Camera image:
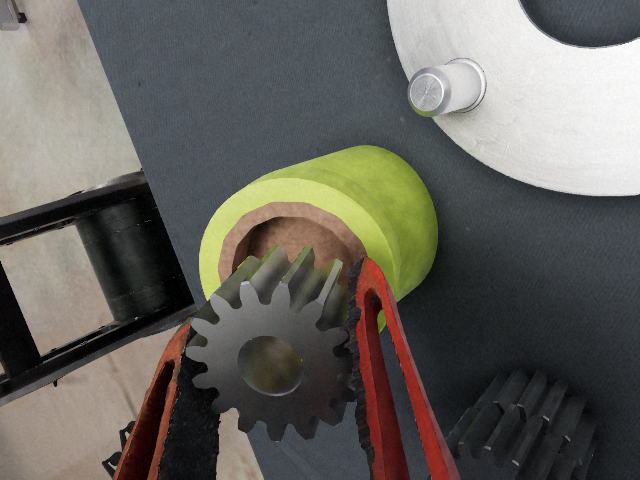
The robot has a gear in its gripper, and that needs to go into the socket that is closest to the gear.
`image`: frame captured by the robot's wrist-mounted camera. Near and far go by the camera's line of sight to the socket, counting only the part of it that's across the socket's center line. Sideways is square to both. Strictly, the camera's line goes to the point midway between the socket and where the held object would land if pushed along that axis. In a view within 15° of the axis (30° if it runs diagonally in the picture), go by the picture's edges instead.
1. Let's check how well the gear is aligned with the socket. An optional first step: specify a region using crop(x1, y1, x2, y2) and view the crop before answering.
crop(190, 90, 530, 430)
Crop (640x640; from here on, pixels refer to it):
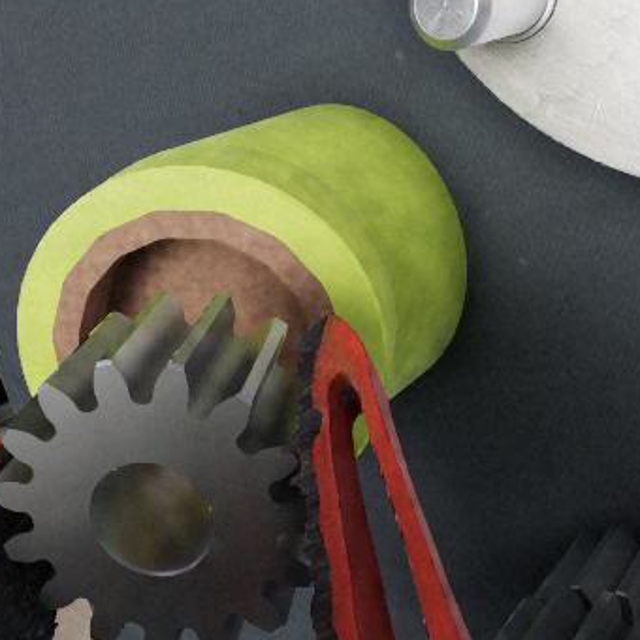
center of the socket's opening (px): (195, 355)
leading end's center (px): (201, 426)
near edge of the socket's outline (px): (254, 256)
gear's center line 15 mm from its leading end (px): (173, 478)
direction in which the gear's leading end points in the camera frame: [0.20, -0.32, 0.93]
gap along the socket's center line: 30.0 mm
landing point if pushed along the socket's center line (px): (244, 348)
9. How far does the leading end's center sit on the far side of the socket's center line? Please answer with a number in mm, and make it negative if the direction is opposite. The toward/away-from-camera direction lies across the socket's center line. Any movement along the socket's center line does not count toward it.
-6.2
